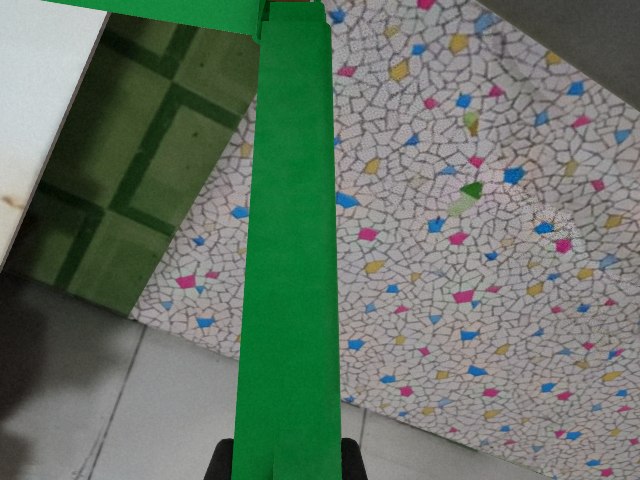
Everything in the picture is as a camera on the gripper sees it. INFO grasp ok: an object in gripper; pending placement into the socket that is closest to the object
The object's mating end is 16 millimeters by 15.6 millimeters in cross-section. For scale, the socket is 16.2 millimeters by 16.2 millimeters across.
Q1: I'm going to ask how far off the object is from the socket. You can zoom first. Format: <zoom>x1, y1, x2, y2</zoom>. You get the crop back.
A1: <zoom>200, 0, 390, 190</zoom>
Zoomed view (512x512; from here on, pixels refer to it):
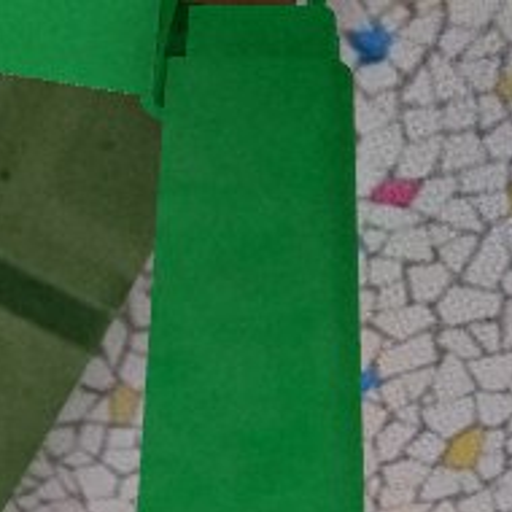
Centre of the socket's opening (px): (231, 50)
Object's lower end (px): (264, 65)
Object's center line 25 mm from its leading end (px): (261, 221)
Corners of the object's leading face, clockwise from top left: (189, 4), (336, 4), (335, 123), (196, 123)
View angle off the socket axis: 23°
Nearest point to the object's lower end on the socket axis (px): (228, 61)
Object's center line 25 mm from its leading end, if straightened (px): (247, 169)
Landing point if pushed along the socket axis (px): (266, 54)
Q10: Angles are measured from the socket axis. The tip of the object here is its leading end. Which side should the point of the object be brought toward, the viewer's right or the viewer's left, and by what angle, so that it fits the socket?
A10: The viewer's right, 6°
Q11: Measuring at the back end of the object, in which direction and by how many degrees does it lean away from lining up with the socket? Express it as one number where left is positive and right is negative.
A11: -6°
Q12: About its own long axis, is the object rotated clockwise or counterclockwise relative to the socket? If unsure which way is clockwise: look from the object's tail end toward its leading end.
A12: Counterclockwise
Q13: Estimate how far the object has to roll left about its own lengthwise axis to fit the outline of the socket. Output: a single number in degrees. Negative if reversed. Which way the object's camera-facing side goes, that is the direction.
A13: -8
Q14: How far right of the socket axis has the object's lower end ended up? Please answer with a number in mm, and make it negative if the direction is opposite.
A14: 3.9
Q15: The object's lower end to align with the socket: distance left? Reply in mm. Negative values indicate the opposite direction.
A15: 3.9
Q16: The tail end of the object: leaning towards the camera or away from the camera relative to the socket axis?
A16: Away
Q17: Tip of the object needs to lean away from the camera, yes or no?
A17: Yes
